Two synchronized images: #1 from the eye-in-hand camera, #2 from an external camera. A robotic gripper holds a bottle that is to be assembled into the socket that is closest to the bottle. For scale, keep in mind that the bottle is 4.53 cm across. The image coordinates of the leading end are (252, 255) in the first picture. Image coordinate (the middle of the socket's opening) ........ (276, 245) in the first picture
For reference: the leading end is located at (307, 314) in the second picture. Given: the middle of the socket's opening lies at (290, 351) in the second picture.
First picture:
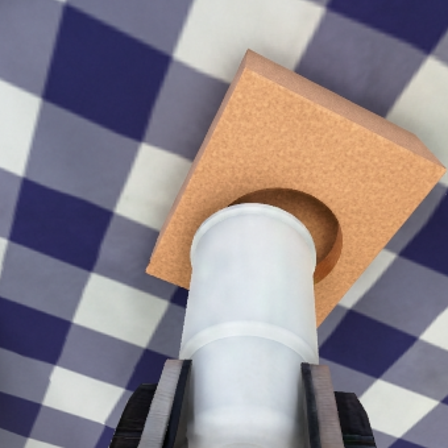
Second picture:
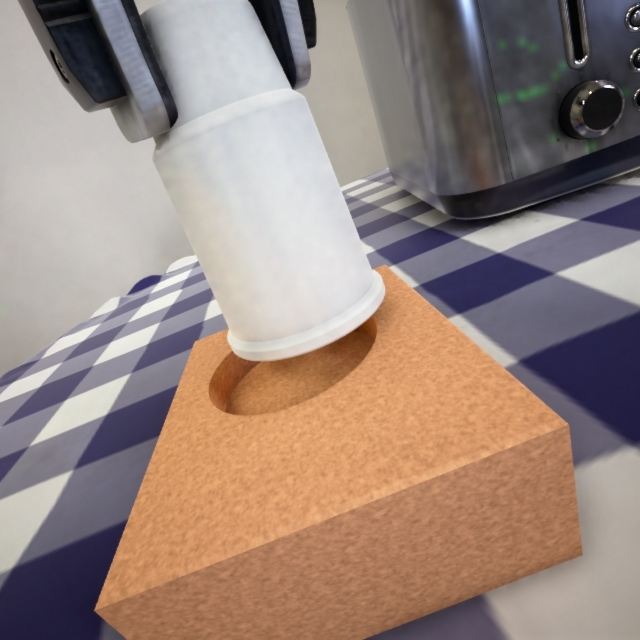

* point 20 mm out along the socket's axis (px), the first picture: (278, 280)
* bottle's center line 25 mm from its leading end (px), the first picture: (250, 305)
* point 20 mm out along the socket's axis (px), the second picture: (261, 289)
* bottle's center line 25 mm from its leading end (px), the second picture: (271, 229)
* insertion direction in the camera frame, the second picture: [0.35, 0.84, 0.41]
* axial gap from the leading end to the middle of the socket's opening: 7.3 mm
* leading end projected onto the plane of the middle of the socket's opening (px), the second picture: (316, 335)
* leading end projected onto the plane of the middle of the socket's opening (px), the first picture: (253, 243)
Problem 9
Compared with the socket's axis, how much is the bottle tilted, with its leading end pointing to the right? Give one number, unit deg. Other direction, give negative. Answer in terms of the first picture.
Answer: 1
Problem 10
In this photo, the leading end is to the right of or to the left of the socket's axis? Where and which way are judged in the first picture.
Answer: left
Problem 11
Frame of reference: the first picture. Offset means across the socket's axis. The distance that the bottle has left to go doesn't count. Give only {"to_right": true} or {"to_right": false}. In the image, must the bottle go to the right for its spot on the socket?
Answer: {"to_right": true}
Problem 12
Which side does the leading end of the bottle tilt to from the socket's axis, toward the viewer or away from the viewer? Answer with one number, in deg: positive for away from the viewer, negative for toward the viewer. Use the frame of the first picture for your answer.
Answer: 0
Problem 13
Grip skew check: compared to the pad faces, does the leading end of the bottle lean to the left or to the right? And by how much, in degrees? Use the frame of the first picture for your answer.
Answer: 0°
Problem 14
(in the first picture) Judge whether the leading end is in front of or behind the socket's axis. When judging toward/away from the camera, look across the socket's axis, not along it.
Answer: in front
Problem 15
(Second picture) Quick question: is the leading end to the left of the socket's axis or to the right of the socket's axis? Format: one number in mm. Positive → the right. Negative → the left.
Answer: 8.5
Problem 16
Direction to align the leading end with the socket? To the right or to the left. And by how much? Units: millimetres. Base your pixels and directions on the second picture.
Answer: 8.5 mm left
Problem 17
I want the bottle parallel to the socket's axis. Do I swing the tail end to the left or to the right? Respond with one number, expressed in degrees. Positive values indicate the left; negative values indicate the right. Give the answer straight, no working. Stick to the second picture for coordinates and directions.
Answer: 0
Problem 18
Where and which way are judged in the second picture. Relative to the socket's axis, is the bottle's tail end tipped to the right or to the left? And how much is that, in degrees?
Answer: 0°
